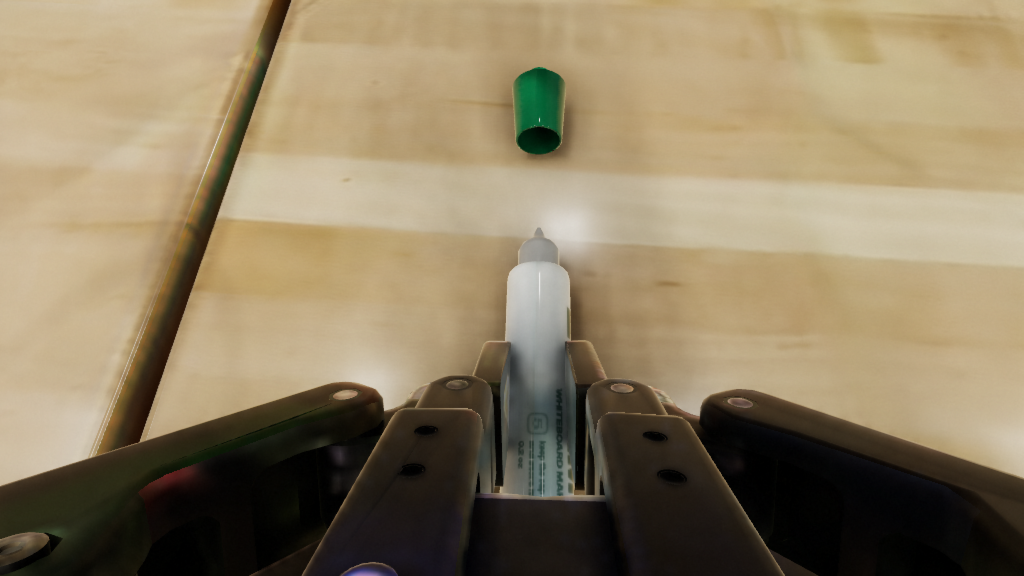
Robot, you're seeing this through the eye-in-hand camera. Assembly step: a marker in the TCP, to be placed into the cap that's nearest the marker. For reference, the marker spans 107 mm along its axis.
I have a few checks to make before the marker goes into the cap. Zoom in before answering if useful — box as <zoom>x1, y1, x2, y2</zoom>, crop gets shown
<zoom>330, 10, 720, 400</zoom>
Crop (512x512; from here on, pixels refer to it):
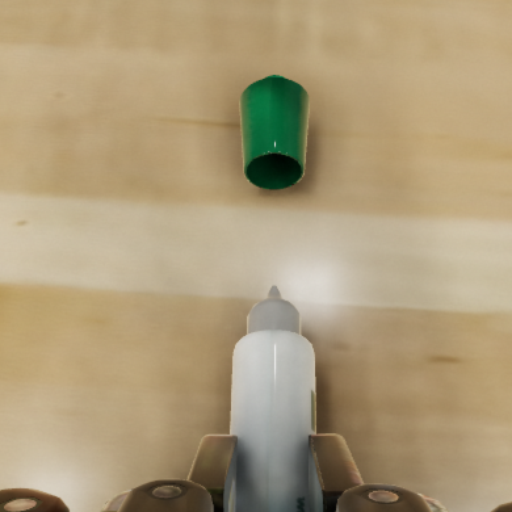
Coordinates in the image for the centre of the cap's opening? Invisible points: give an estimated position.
(273, 171)
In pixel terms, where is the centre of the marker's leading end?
(274, 286)
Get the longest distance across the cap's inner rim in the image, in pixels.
55 px
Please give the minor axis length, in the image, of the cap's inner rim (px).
35 px
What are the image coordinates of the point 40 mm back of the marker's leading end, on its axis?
(272, 456)
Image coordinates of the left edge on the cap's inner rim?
(246, 172)
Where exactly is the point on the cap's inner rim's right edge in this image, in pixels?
(301, 171)
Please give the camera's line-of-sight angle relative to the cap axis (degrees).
52.1°
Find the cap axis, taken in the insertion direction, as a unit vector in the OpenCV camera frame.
[0.03, -0.93, 0.37]
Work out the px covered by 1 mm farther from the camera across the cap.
2.6
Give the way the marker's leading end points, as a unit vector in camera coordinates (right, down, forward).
[0.03, -0.91, 0.42]
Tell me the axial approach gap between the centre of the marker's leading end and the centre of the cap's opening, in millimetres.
33.3 mm
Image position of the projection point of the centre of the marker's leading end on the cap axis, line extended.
(273, 290)
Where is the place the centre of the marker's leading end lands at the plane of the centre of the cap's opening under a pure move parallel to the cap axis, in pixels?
(275, 166)
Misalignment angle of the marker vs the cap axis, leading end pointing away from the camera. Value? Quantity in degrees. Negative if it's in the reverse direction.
2.9
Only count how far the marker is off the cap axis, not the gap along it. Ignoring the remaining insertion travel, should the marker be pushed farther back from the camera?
Yes.
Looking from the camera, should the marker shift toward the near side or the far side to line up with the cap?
Far side
